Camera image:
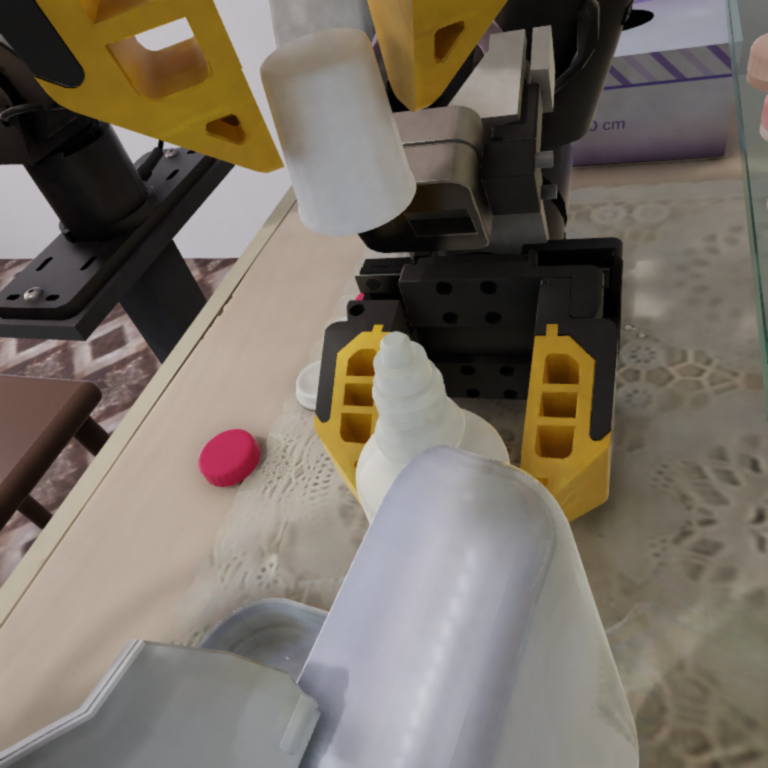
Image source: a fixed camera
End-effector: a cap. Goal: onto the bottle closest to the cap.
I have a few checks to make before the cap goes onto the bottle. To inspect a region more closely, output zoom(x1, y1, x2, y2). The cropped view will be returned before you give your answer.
zoom(140, 20, 580, 460)
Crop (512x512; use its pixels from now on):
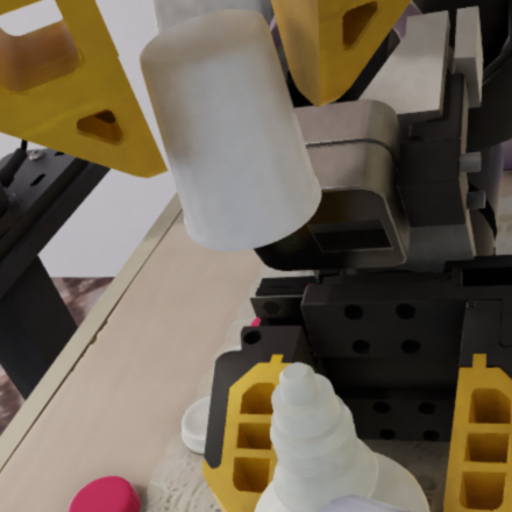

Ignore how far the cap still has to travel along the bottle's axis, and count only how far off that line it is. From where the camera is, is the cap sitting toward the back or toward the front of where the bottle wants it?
back

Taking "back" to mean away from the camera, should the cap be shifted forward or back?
forward

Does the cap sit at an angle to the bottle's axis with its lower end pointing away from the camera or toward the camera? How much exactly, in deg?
Away, 1 deg
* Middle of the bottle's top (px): [295, 370]
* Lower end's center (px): [253, 211]
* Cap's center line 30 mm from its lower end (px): [200, 35]
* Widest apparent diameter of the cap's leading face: 140 px
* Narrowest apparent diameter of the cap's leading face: 70 px
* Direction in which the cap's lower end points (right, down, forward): [0.23, 0.67, 0.70]
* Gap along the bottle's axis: 30.6 mm
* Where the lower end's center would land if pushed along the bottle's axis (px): [292, 341]
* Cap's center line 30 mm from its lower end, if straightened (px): [200, 34]
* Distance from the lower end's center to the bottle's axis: 9.1 mm
